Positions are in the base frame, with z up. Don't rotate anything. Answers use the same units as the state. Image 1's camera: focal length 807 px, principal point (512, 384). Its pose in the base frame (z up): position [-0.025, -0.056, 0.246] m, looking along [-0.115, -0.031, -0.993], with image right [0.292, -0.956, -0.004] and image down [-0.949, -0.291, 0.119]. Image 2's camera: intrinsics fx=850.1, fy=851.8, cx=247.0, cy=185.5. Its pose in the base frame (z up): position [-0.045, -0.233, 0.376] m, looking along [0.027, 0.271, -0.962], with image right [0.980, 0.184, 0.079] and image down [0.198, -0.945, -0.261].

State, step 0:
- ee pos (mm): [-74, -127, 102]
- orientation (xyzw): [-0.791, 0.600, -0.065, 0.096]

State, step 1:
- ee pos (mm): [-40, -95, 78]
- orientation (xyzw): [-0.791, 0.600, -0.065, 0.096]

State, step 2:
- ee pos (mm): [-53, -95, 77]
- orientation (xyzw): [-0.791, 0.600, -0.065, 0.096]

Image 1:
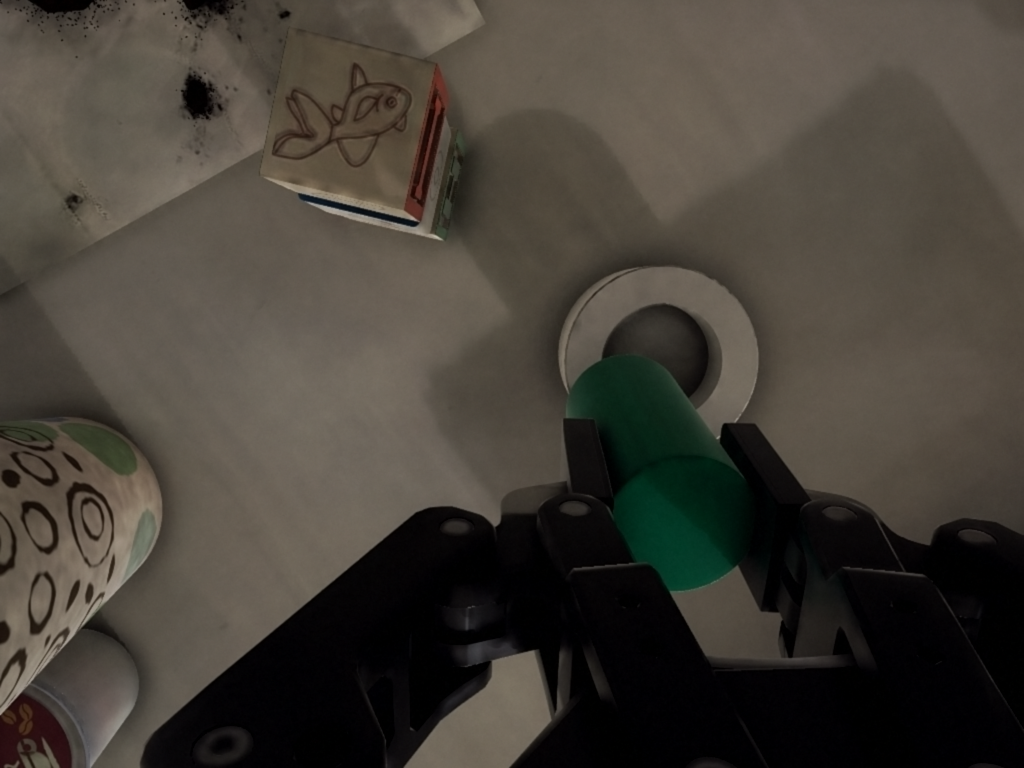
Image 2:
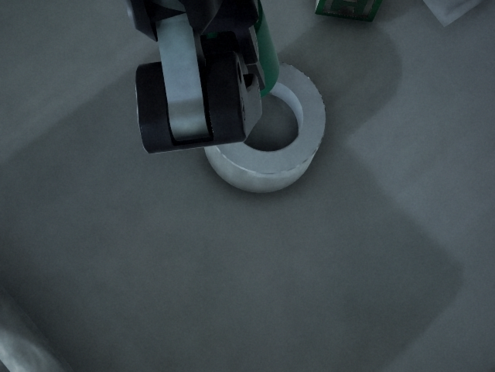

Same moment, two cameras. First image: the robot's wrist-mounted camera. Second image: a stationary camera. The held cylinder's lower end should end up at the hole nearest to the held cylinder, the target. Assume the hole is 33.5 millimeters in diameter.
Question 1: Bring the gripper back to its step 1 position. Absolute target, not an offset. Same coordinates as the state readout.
[-40, -95, 78]
